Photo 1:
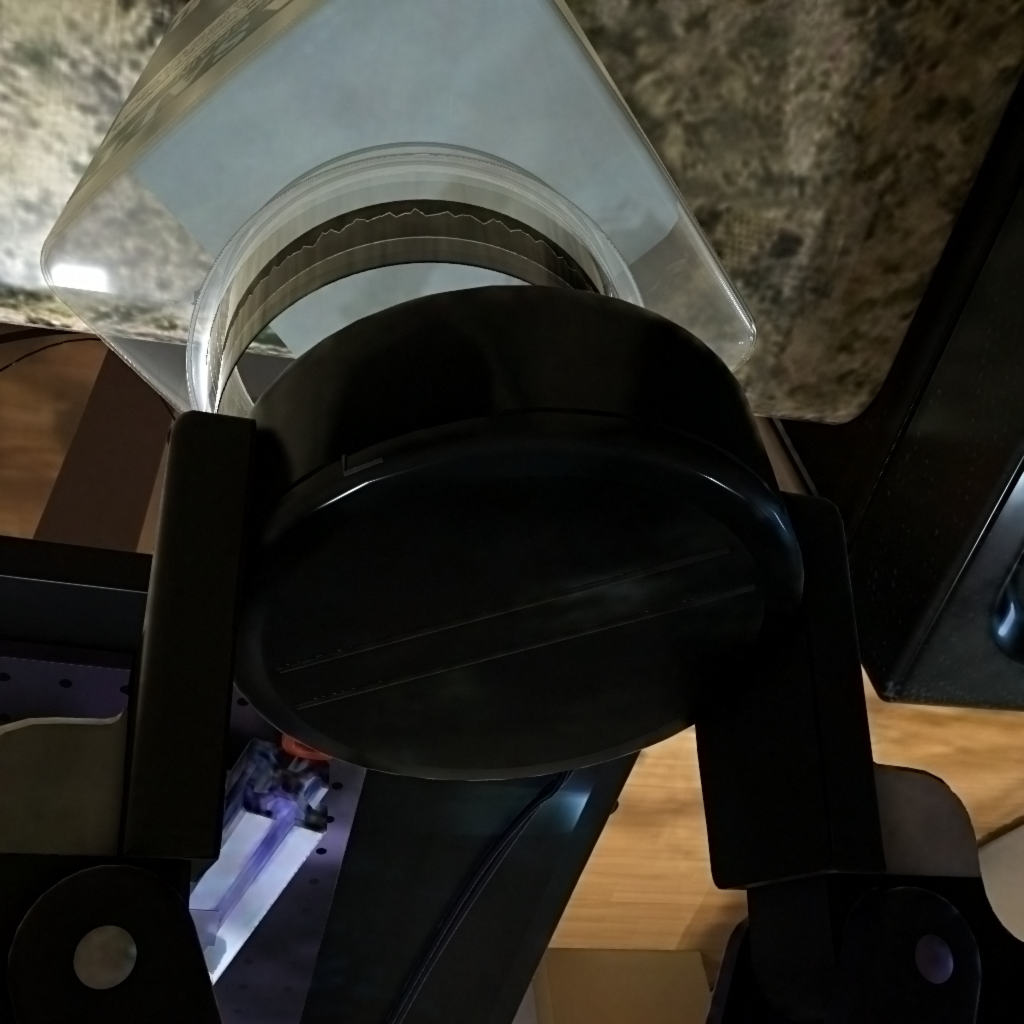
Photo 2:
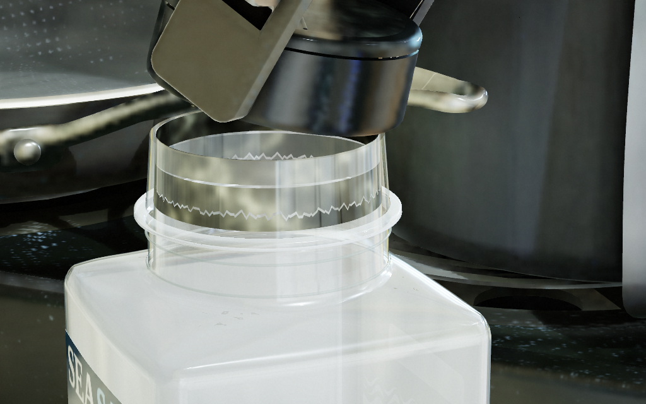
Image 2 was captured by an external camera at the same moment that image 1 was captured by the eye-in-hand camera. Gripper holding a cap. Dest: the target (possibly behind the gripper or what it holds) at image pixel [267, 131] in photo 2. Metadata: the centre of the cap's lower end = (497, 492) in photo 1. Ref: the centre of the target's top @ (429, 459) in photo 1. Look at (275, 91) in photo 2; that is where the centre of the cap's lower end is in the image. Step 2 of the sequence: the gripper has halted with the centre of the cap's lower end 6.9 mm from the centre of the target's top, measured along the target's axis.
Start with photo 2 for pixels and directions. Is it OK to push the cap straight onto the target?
No. Tilt the cap's tail end 12° to the left and 3° further from the camera, pivoting on its leading end. Shift the cap 1.7 mm to the left and 6.5 mm nearer to the camera. Then guide it straight on.
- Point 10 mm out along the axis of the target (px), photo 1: (434, 513)
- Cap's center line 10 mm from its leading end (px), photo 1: (506, 567)
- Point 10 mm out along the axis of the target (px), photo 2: (266, 84)
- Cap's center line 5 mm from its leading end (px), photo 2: (279, 69)
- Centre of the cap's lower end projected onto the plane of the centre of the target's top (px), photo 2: (275, 124)
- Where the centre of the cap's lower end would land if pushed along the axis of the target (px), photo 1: (491, 455)
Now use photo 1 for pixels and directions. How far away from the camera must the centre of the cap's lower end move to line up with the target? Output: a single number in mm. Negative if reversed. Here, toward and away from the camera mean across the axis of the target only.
-0.5
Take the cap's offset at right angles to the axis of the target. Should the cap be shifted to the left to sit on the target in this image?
Yes
